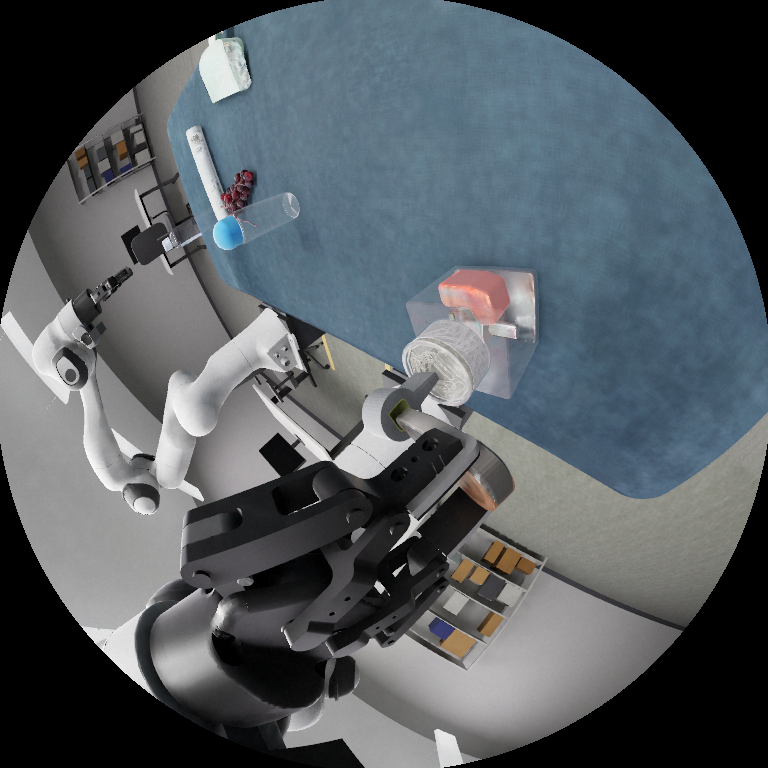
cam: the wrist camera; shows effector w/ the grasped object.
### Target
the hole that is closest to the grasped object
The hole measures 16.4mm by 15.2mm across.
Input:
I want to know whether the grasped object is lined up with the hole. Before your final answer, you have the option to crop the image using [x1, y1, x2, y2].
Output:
[360, 360, 460, 460]
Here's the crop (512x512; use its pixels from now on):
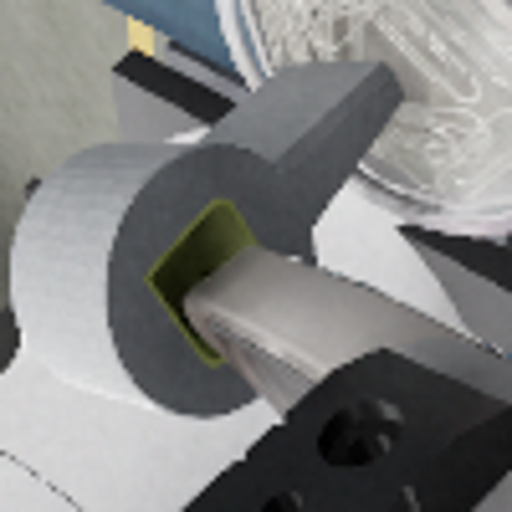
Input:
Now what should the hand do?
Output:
Tilt the grasped object's back end 17.9 deg up in the image and 5.3 deg away from the camera, pivoting on its leading end. Shift the grasped object 2 mm away from the camera. Then push it straight in.
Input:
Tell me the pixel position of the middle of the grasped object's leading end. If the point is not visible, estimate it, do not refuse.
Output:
(221, 280)
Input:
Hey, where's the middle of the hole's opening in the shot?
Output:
(217, 283)
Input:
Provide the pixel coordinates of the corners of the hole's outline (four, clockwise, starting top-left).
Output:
(222, 196), (282, 289), (212, 369), (148, 276)
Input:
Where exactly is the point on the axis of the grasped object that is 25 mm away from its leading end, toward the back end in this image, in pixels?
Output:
(330, 366)
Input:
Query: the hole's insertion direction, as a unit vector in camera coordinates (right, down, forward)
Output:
[-0.57, 0.00, 0.82]
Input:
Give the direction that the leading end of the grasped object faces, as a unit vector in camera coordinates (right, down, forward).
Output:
[-0.43, -0.29, 0.86]
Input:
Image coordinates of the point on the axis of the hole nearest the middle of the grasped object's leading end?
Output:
(235, 285)
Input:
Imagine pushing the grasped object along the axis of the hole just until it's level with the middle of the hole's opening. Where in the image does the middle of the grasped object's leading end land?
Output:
(204, 278)
